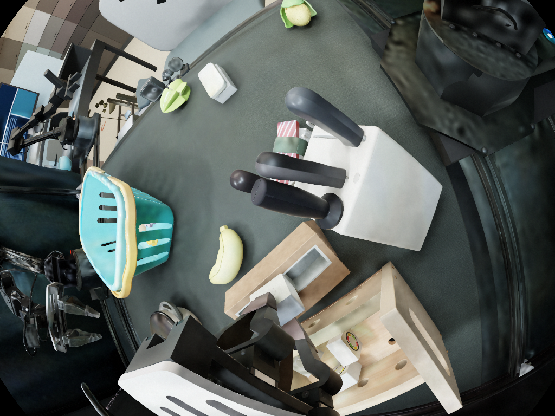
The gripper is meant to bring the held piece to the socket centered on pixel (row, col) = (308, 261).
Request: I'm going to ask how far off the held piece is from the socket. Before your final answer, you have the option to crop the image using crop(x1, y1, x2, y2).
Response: crop(210, 210, 340, 340)
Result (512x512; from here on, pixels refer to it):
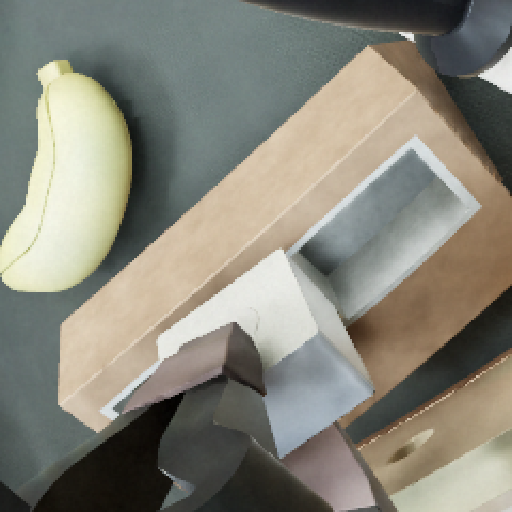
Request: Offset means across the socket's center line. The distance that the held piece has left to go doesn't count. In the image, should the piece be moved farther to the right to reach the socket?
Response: No
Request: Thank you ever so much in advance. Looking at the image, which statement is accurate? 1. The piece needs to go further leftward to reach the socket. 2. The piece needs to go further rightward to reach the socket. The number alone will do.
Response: 1
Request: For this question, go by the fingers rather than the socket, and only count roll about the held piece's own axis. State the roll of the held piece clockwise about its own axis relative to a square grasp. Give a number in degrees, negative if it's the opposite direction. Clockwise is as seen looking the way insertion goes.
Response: -1
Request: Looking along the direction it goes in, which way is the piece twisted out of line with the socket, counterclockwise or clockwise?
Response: It's twisted 5° clockwise out of line.
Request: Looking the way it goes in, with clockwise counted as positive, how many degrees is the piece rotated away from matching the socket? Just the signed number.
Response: +5
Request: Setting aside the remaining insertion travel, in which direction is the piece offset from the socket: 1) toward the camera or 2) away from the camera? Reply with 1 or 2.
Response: 1
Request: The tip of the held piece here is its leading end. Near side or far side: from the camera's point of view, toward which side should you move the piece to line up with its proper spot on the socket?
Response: Far side
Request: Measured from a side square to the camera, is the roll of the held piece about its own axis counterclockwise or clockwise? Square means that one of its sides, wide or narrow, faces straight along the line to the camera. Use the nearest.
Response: counterclockwise
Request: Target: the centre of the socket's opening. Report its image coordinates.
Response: (203, 387)
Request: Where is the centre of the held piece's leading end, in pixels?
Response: (245, 321)
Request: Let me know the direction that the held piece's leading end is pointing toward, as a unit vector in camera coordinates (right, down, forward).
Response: [-0.18, -0.19, 0.96]
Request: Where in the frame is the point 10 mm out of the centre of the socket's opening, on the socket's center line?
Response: (208, 412)
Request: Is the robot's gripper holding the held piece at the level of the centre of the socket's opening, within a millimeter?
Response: no
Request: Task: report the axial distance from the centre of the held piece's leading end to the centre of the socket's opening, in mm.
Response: 2.7
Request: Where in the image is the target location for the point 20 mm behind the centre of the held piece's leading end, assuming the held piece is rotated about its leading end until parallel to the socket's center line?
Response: (259, 369)
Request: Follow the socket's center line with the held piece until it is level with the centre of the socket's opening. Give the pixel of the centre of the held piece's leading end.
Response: (243, 315)
